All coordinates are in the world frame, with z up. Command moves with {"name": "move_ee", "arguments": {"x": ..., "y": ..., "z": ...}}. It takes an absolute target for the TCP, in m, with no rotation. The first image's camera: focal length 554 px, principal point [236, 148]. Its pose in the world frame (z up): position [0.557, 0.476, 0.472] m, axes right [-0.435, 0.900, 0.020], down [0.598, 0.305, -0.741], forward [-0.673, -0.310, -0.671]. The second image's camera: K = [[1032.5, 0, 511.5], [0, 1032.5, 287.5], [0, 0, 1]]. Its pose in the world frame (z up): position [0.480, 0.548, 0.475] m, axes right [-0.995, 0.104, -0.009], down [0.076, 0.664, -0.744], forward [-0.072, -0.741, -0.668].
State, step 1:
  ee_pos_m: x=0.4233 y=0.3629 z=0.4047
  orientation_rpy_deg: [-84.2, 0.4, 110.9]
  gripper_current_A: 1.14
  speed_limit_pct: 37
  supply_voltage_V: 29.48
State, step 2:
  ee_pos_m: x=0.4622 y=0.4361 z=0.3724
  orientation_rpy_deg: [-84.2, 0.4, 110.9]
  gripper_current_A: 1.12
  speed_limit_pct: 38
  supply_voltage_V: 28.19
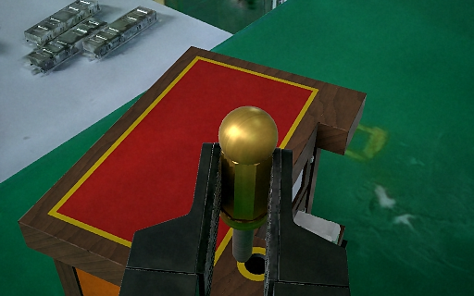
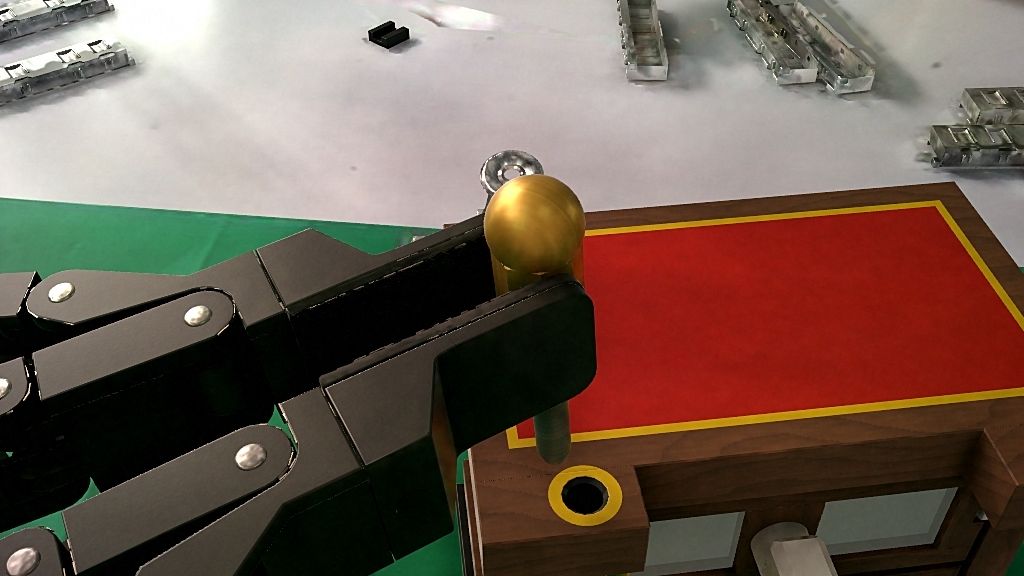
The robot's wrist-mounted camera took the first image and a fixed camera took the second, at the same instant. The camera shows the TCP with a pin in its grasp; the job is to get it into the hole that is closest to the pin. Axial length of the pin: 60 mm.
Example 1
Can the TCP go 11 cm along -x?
{"name": "move_ee", "arguments": {"x": 0.3522, "y": 0.4361, "z": 0.3724}}

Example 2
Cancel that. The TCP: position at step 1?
x=0.4233 y=0.3629 z=0.4047

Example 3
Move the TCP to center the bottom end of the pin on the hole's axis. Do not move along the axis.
{"name": "move_ee", "arguments": {"x": 0.4571, "y": 0.4394, "z": 0.3724}}
